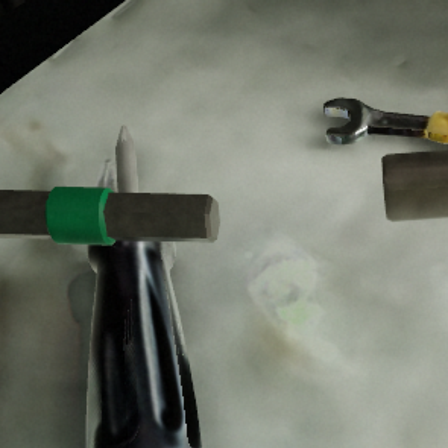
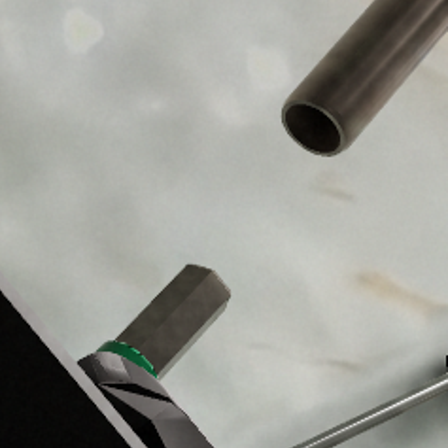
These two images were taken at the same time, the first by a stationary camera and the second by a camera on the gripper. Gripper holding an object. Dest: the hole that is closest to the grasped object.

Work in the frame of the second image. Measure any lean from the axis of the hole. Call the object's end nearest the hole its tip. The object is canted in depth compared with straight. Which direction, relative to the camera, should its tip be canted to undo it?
Toward the camera
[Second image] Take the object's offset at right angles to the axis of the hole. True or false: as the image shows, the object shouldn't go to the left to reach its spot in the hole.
False
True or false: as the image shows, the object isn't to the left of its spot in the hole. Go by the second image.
True
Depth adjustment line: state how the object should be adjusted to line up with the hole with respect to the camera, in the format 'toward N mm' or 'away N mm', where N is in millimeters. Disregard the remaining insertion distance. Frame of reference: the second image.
toward 1.6 mm
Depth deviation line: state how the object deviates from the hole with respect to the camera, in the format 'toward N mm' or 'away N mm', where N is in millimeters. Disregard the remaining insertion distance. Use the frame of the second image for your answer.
away 1.6 mm
